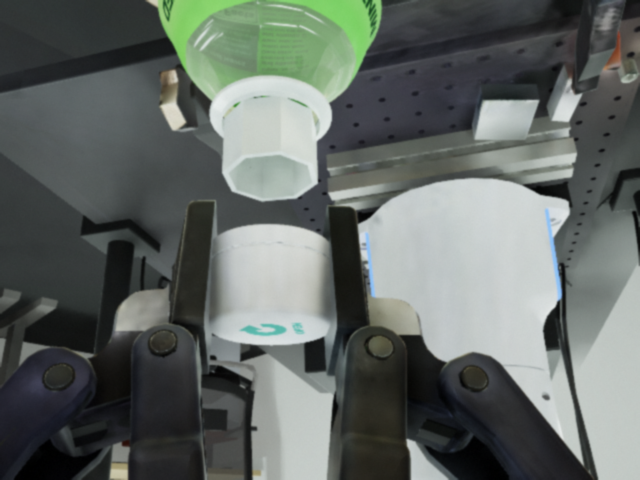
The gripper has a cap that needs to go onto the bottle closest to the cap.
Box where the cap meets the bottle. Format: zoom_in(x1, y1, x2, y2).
zoom_in(90, 90, 390, 390)
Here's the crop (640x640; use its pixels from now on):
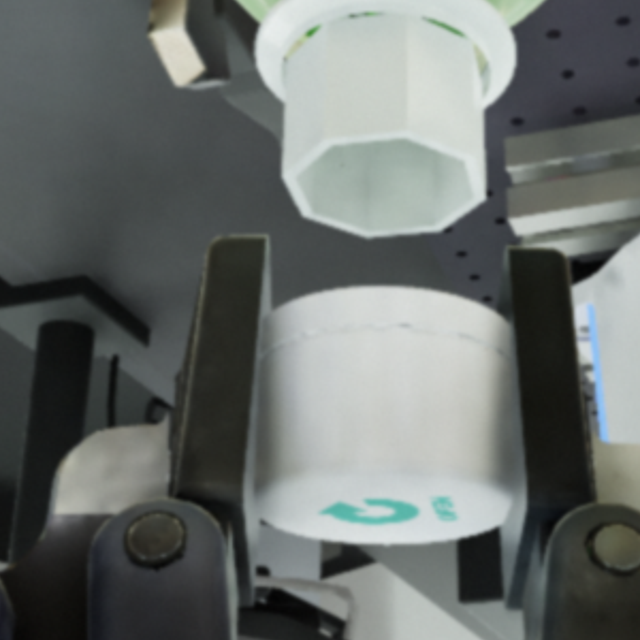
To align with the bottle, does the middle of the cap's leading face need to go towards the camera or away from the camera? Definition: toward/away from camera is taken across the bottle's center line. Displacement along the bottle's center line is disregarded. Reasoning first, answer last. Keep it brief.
Leading end at (386, 339), bottle at (385, 187)
Gap along the axis ≈ 18.8 mm
Pushed straight on, it lands at (386, 198)
Its miss has a component of 10.4 px away from the camera
Scale that way ≈ 4.3 px/mm
Offset = 10.4 / 4.3 = 2.4 mm
=> towards
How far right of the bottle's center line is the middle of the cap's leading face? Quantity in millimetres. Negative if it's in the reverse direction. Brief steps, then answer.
Leading end at (386, 339), bottle at (385, 187)
Gap along the axis ≈ 18.8 mm
Pushed straight on, it lands at (386, 198)
Its miss has a component of 1.4 px right
Scale that way ≈ 8.33 px/mm
Offset = 1.4 / 8.33 = 0.2 mm
=> 0.2
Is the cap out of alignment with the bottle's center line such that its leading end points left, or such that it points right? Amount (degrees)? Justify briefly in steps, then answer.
Leading end at (386, 339)
20 mm back along its center line: (384, 507)
If it were straight, that would be at (387, 506)
The difference has a component of 2.3 px left
At about 9.23 px/mm, that's 2.3 / 9.23 = 0.2 mm
Its rear end leans asin(0.2 / 20) = 1° that way, so its leading end points right
=> right, 1°
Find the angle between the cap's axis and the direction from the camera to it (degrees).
66°
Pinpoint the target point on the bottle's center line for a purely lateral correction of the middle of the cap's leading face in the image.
(385, 330)
